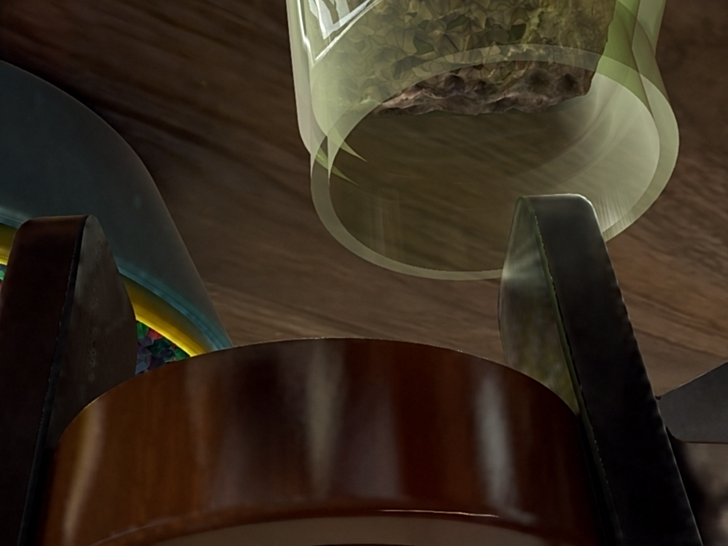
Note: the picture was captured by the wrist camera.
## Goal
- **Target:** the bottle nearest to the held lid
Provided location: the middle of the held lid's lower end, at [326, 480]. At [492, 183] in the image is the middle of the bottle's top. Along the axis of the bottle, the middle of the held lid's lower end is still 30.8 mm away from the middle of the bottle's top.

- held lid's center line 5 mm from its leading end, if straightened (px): [328, 538]
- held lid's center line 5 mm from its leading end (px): [328, 536]

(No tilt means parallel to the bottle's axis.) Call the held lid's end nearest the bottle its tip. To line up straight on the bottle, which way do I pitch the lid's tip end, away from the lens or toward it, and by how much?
Toward the lens, 5°

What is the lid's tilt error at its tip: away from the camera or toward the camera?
The tip is off by 5° away from the camera.

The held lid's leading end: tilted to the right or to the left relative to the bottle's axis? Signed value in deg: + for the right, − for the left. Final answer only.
-1

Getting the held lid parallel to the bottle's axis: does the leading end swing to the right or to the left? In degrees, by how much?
1° right

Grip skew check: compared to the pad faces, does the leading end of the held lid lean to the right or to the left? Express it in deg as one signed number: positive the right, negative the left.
0
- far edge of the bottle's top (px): [487, 279]
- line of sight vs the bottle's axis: 52°
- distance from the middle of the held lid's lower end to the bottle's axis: 18 mm
